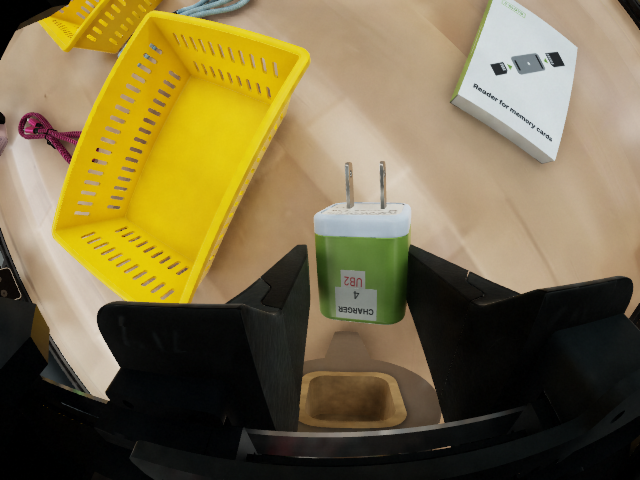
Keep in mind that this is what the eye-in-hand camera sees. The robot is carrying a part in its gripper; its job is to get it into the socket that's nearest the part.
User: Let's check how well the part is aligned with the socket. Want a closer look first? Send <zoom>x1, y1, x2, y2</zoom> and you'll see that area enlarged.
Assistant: <zoom>150, 70, 530, 450</zoom>
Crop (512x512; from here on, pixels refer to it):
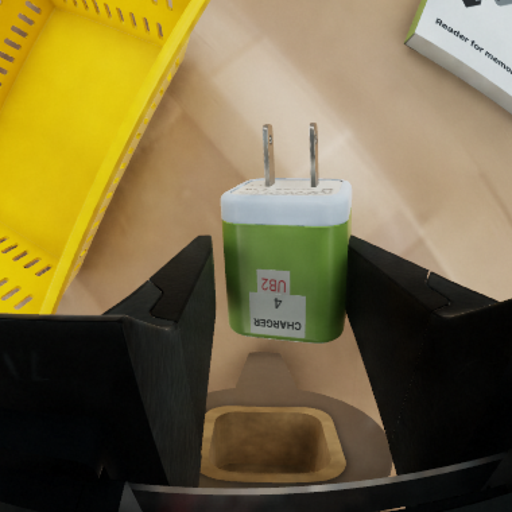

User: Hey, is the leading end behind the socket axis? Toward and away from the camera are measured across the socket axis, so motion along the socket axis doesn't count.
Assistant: yes

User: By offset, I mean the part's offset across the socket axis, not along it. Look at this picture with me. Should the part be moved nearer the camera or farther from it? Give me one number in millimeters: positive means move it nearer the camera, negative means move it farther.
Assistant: +10.3 mm

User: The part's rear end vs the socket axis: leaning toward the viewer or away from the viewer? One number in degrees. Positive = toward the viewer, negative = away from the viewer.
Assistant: 11

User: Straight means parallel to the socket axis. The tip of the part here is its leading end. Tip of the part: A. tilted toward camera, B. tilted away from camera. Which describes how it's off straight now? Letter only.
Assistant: B

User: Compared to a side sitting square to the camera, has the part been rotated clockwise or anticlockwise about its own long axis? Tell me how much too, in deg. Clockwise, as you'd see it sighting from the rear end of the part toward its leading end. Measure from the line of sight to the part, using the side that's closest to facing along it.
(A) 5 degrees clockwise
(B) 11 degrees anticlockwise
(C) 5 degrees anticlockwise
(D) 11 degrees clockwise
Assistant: D

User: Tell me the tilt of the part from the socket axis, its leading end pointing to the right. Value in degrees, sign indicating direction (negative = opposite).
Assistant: 3

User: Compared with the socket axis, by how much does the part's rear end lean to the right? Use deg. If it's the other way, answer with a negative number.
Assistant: -3

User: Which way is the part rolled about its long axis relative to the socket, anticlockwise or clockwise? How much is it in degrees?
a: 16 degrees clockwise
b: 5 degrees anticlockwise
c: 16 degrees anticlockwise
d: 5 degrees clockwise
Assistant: a

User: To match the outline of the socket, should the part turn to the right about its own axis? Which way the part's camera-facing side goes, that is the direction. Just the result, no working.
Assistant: yes

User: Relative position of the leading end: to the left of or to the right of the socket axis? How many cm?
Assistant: right, 0.42 cm

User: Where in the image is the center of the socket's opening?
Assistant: (269, 439)

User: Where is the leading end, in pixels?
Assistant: (291, 317)

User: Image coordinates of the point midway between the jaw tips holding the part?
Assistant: (285, 257)

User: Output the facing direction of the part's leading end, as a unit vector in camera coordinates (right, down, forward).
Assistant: [0.06, 0.96, 0.26]

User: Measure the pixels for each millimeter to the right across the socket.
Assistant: 3.3

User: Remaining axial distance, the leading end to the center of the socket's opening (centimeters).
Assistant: 3.72 cm

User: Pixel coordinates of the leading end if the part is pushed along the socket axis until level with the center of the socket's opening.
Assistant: (283, 423)

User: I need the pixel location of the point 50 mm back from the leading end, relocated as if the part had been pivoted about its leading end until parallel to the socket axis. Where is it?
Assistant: (297, 147)

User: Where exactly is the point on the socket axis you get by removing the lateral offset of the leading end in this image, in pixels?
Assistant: (276, 327)
